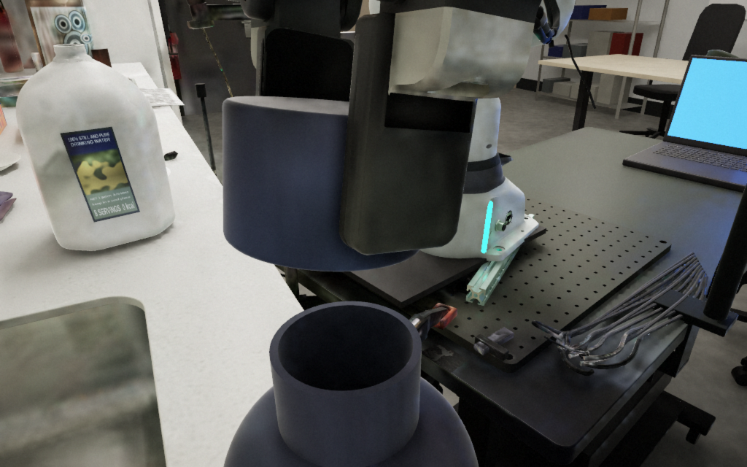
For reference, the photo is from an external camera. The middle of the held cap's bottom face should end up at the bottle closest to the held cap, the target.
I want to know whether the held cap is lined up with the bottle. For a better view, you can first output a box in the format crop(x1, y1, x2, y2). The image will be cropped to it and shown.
crop(120, 0, 540, 420)
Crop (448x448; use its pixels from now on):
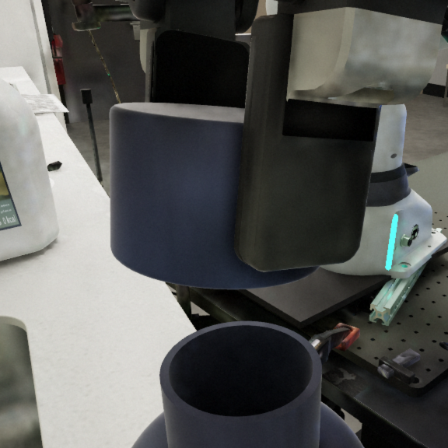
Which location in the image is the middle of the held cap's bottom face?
(219, 251)
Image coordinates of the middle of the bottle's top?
(241, 365)
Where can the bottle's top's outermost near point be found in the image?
(245, 424)
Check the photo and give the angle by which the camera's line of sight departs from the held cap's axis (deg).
72
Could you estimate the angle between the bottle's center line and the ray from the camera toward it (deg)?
52
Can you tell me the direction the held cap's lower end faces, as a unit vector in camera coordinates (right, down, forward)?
[-0.09, 0.95, 0.31]
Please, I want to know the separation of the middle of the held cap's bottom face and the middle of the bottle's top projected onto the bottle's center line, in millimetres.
28.4
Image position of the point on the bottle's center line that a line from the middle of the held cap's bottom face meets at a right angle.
(236, 251)
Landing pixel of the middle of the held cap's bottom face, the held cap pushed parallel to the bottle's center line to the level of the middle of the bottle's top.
(225, 364)
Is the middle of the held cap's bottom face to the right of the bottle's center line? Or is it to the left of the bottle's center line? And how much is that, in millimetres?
3.5 mm left
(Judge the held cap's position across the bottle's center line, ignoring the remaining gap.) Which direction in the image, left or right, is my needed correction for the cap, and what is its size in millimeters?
Right, 3.5 mm
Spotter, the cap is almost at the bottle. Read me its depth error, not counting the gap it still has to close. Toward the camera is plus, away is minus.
-0.8 mm
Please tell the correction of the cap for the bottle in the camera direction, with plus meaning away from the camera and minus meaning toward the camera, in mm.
-0.8 mm
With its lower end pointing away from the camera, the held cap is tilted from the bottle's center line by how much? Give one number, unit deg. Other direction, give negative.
-7
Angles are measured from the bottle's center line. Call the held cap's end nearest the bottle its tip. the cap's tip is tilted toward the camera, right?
yes
